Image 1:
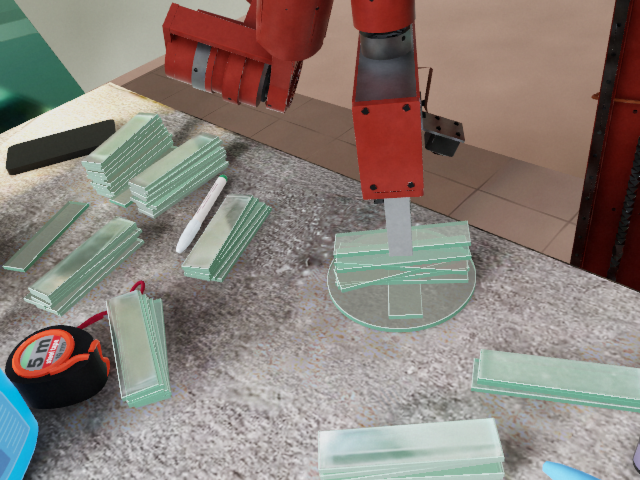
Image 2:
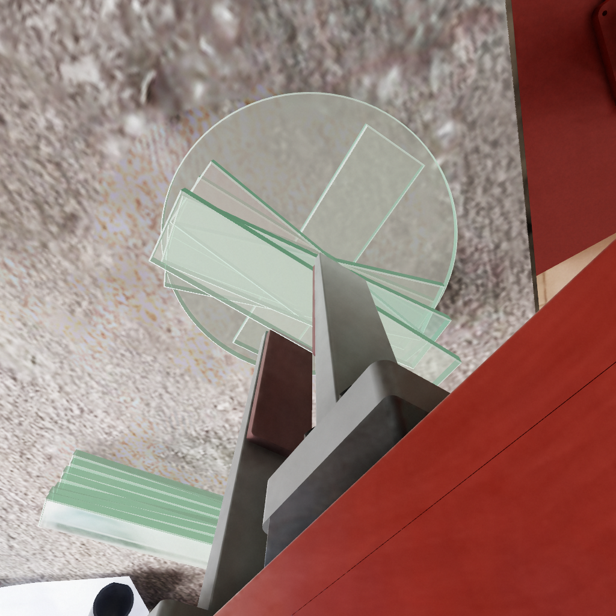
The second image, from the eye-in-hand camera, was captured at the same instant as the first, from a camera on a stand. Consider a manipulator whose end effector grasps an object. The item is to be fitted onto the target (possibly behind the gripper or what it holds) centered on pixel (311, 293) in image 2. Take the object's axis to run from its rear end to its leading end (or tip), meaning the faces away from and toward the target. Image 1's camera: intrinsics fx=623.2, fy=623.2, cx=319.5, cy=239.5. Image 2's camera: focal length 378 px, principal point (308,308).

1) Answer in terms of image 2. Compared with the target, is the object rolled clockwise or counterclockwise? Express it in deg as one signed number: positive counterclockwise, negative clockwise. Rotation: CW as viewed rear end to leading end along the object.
-6
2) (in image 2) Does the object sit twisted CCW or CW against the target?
It sits twisted 6° CW.
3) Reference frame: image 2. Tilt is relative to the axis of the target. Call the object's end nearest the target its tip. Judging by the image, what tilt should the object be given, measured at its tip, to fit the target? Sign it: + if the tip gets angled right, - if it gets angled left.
-4°
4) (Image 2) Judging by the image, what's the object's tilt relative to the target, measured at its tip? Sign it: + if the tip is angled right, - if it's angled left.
4°
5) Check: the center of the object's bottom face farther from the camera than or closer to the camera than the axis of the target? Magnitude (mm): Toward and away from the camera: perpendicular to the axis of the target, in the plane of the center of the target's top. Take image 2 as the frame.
farther, 0.1 mm
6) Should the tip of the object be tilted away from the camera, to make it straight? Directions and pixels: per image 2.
No
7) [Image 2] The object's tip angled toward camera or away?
away
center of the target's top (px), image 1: (401,251)
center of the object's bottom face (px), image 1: (401,241)
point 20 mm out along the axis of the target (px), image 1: (400,235)
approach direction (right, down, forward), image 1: [0.13, 0.76, 0.63]
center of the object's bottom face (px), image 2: (312,308)
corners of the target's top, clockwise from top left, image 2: (181,194), (452,320), (413,370), (158,263)
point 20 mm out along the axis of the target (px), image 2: (312,317)
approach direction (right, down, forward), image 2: [0.00, -0.48, 0.88]
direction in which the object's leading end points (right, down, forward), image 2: [0.06, -0.45, 0.89]
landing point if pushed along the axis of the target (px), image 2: (311,293)
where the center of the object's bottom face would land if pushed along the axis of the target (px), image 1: (401,252)
